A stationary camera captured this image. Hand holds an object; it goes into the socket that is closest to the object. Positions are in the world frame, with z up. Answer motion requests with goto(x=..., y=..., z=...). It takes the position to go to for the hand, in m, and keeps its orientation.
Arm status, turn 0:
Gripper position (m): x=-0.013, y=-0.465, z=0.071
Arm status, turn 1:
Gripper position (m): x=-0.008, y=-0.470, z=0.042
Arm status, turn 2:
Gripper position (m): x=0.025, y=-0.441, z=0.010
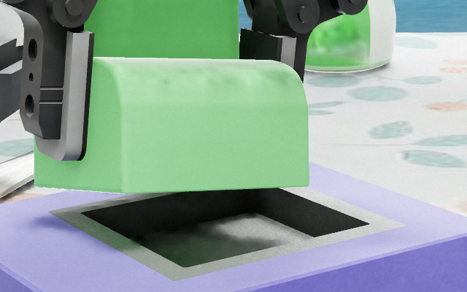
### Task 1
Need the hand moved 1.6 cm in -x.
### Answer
goto(x=0.009, y=-0.441, z=0.010)

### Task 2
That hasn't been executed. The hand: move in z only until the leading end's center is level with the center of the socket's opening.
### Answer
goto(x=0.025, y=-0.441, z=0.000)
